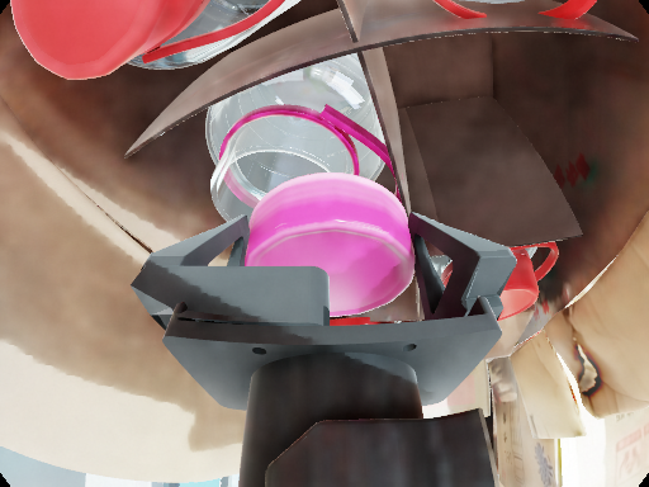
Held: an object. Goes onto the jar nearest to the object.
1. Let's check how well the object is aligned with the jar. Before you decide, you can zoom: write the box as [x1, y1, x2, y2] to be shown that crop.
[200, 20, 560, 380]
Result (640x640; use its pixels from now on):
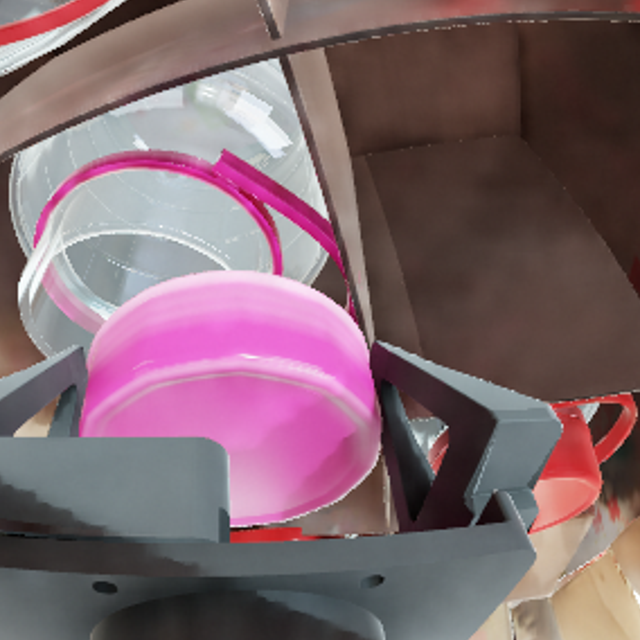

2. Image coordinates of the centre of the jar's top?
(139, 329)

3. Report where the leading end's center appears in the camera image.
(228, 385)

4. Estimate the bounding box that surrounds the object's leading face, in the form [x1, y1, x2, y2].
[88, 269, 369, 460]

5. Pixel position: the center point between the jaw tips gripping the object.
(228, 358)

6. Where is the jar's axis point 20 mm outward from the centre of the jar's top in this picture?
(130, 371)

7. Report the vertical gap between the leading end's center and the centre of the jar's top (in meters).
0.0113 m

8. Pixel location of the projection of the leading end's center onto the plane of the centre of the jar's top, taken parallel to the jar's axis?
(230, 362)

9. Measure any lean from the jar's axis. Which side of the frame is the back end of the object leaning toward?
Right

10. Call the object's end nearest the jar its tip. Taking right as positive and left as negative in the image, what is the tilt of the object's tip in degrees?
-4°

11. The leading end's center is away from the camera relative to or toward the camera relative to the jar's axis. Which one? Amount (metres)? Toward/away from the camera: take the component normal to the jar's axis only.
away, 0.0116 m

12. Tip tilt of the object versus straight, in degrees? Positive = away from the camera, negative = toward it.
+5°

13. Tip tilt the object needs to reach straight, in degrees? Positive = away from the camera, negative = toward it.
-5°

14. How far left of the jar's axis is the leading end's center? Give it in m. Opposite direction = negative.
-0.0371

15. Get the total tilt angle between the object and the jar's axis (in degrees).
7°
